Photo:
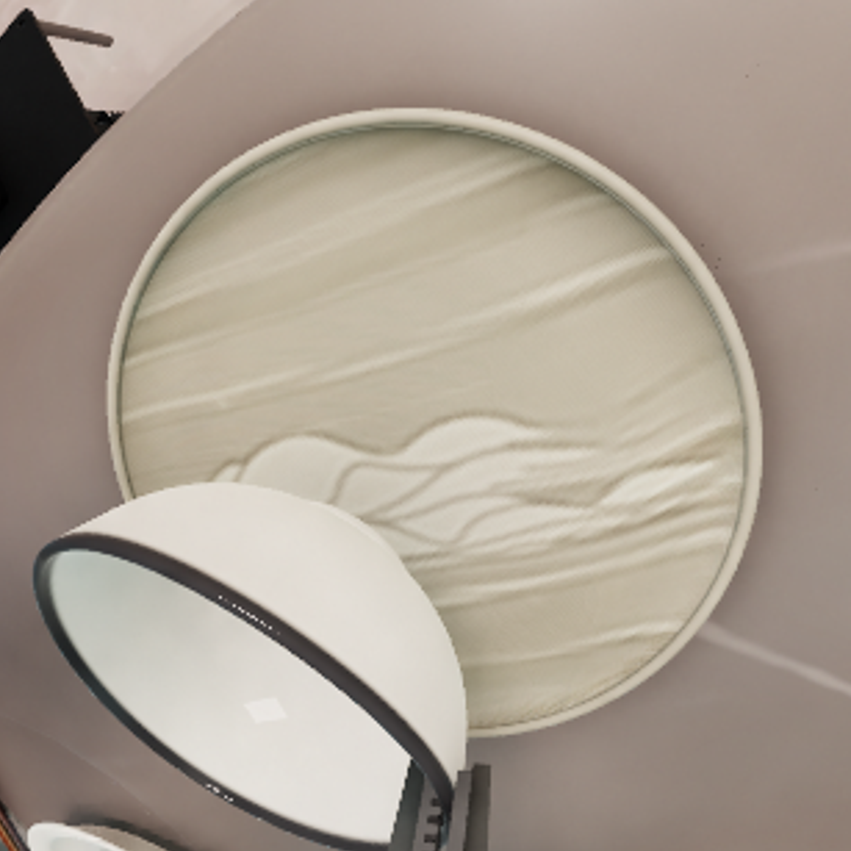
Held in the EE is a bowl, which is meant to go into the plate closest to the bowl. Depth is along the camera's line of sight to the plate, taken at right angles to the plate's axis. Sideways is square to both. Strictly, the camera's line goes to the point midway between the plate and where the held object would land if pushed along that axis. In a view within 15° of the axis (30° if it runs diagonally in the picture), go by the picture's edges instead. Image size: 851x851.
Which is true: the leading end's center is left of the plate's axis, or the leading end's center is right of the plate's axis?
left
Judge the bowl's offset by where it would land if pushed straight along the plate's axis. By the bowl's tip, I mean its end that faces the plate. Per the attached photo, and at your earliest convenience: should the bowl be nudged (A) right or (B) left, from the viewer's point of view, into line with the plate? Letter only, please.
A
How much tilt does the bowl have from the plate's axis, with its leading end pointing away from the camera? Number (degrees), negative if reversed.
-16
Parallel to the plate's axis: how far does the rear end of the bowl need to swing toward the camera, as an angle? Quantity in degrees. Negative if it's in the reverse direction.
16
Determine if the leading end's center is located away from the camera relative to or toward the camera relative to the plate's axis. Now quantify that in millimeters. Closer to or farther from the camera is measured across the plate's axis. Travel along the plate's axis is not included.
away, 24 mm
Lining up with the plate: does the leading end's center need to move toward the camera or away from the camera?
toward
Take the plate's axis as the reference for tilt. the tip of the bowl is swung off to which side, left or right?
right
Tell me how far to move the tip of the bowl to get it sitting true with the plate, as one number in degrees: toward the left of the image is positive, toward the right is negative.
2°
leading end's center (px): [334, 566]
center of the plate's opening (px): [396, 484]
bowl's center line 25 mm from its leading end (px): [289, 630]
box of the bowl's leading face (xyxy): [261, 497, 413, 626]
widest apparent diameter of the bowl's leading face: 171 px
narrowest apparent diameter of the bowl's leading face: 101 px
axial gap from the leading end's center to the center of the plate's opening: 16 mm
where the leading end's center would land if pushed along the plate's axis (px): [351, 539]
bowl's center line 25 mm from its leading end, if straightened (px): [301, 618]
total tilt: 16°
